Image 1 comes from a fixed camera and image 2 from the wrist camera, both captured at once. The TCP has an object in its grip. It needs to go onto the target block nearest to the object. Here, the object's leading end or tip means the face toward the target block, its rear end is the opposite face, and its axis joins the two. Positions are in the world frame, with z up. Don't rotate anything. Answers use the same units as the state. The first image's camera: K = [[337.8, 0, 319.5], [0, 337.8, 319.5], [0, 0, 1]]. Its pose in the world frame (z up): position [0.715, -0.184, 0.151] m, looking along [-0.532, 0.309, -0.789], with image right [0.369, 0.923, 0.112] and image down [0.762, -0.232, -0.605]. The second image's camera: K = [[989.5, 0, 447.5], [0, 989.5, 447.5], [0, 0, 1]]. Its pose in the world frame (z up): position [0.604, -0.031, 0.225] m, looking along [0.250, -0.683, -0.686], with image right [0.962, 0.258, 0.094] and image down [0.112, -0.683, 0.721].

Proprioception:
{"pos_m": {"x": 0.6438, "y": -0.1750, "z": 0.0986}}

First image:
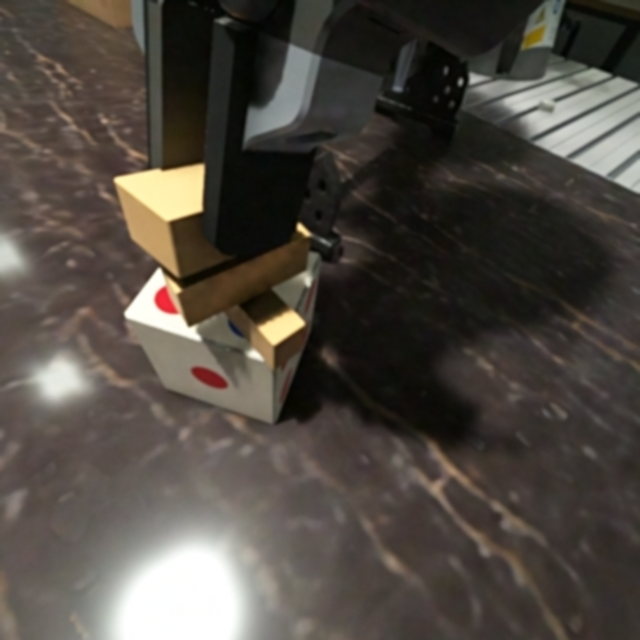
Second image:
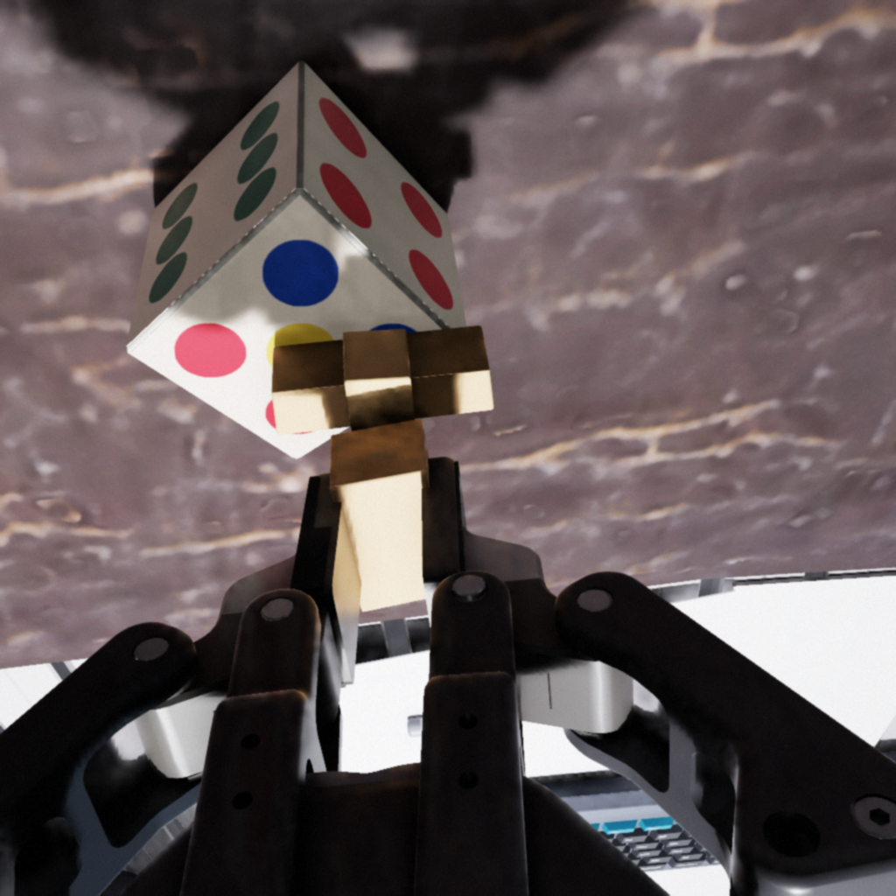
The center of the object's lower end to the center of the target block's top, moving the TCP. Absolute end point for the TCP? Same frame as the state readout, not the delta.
{"x": 0.6425, "y": -0.1704, "z": 0.0928}
